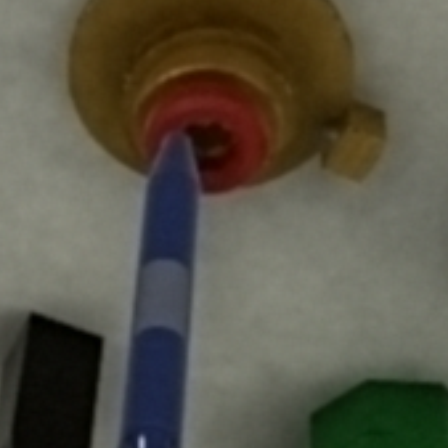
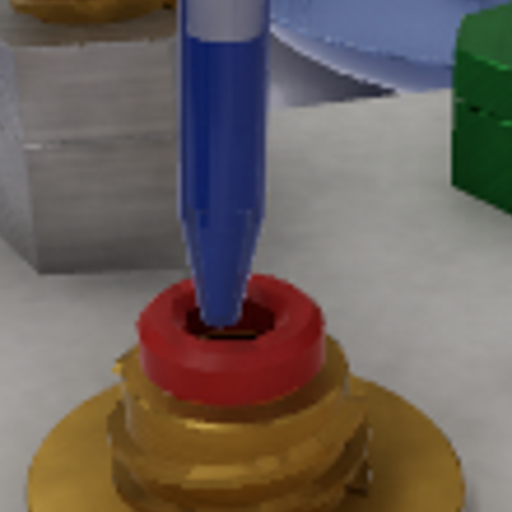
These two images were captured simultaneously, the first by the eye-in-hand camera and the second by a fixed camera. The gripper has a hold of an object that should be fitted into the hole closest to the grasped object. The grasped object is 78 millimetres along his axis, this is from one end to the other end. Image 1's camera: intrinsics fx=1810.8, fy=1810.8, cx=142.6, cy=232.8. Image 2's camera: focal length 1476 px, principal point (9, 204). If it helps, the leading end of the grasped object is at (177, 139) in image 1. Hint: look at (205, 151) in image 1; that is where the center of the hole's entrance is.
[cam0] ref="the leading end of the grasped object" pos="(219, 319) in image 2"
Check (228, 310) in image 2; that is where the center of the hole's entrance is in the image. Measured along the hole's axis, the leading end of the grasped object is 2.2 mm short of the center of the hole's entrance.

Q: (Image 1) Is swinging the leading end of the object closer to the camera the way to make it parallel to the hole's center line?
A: No

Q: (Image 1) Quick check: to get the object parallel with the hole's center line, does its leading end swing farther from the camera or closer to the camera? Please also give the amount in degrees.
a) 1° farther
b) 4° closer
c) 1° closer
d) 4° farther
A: d

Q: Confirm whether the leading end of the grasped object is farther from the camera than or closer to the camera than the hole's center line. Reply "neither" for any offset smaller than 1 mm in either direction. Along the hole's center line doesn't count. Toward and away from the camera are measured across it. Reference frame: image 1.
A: Closer
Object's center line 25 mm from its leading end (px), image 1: (166, 261)
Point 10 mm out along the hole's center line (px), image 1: (203, 194)
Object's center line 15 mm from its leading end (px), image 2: (222, 170)
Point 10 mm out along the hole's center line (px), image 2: (223, 218)
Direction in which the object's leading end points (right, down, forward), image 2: [0.04, 0.91, 0.41]
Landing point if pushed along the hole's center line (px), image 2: (221, 339)
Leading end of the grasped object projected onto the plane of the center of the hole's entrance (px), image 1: (178, 130)
